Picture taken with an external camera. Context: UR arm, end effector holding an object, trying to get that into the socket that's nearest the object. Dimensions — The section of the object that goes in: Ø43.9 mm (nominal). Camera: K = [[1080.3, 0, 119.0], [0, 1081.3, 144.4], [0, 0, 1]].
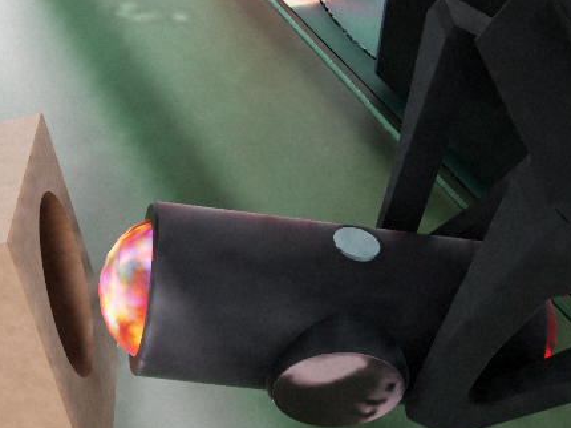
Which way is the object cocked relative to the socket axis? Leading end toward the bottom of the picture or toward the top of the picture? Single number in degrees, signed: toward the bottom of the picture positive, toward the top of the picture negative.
-18
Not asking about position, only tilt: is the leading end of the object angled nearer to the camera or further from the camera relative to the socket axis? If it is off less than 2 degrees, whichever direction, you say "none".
Nearer
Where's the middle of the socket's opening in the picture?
(67, 283)
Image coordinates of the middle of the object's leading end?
(100, 282)
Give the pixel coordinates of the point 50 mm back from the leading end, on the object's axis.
(294, 305)
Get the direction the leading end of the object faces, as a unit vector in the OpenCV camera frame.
[-0.99, -0.12, -0.07]
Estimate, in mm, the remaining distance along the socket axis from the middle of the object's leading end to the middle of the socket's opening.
8.8 mm
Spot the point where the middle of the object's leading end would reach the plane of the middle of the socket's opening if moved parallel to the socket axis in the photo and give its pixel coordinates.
(67, 289)
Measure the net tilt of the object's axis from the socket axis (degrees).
23 degrees
